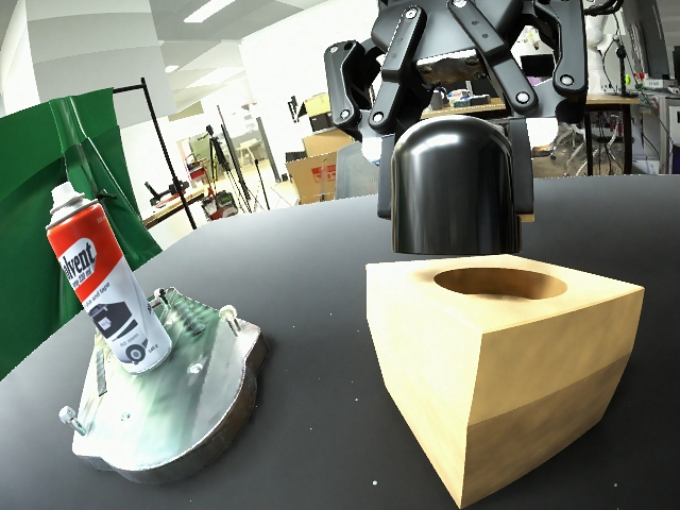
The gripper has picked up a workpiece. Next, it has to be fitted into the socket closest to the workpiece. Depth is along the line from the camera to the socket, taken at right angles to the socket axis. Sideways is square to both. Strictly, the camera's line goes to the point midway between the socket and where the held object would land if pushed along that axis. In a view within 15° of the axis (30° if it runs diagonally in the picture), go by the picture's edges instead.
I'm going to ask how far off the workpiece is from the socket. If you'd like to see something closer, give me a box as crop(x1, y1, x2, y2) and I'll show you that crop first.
crop(260, 10, 610, 360)
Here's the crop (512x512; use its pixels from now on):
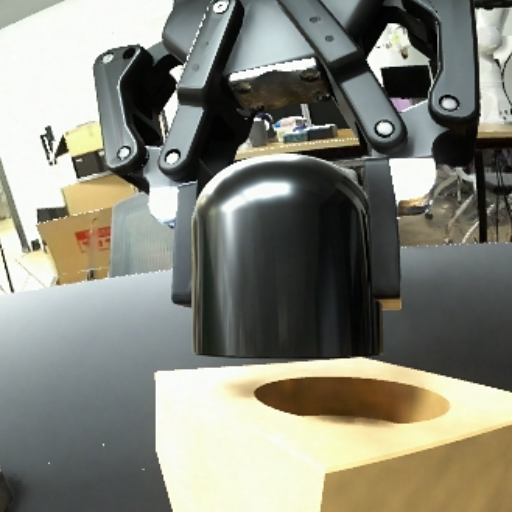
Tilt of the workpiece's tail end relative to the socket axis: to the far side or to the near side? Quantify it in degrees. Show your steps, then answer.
Leading end at (287, 352)
50 mm back along its center line: (279, 174)
If it were straight, that would be at (283, 170)
The difference has a component of 3.5 px to the far side
At about 0.89 px/mm, that's 3.5 / 0.89 = 3.9 mm
Its tail end leans asin(3.9 / 50) = 4° that way, so its leading end points to the near side
Answer: Far side, 4°
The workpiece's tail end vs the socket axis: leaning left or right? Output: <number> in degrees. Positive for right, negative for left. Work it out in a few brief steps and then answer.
Leading end at (287, 352)
50 mm back along its center line: (279, 174)
If it were straight, that would be at (283, 170)
The difference has a component of 5.9 px left
At about 3.54 px/mm, that's 5.9 / 3.54 = 1.7 mm
Its tail end leans asin(1.7 / 50) = 2° that way, so its leading end points right
Answer: -2
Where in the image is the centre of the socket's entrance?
(352, 395)
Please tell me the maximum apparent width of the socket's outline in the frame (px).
197 px
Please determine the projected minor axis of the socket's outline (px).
46 px
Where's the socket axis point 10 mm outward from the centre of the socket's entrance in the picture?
(355, 359)
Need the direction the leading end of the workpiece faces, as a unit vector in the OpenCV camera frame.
[0.02, 1.00, 0.07]
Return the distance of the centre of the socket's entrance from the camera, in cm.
13.2 cm
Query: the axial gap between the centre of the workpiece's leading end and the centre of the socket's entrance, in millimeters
10.9 mm
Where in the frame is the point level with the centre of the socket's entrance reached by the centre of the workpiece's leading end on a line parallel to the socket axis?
(286, 391)
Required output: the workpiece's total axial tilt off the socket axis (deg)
5°
